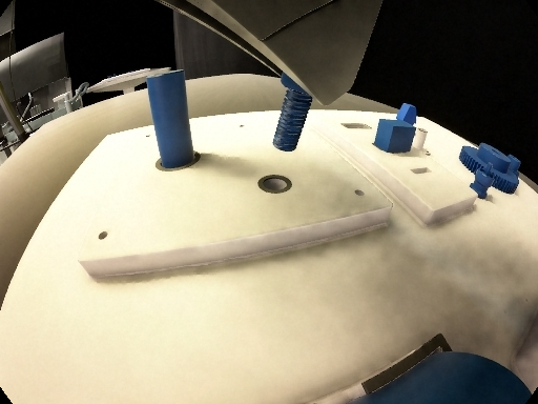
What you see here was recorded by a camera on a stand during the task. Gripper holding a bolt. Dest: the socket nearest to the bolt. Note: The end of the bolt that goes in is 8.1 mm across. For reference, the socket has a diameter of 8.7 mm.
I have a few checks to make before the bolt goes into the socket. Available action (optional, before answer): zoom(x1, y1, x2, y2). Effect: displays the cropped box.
zoom(210, 50, 370, 210)
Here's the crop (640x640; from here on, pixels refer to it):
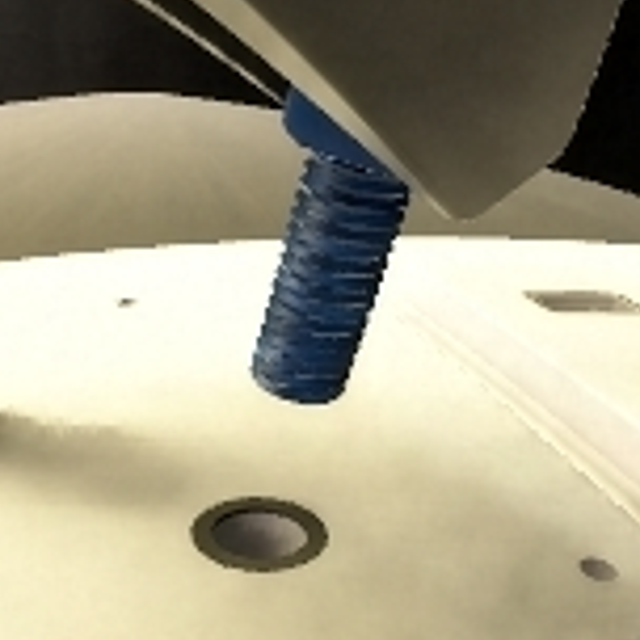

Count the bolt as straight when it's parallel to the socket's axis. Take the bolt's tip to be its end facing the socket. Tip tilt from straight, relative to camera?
8° away from the camera.

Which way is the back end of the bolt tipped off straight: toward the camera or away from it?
The back end is tipped toward the camera.

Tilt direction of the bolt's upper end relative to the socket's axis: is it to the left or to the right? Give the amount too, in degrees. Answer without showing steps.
right, 12°

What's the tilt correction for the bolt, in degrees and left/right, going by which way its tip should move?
12° right

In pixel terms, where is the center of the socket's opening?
(259, 532)

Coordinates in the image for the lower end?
(297, 378)

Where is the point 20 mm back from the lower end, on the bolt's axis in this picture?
(366, 151)

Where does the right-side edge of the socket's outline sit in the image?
(308, 534)

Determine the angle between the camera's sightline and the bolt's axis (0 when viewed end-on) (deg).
60°

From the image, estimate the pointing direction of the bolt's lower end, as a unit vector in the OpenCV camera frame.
[-0.21, 0.67, 0.71]

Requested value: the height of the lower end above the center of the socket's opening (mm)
16 mm

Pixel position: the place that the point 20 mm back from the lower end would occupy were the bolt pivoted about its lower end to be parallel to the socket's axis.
(309, 135)

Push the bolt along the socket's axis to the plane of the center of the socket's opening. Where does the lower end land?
(288, 538)
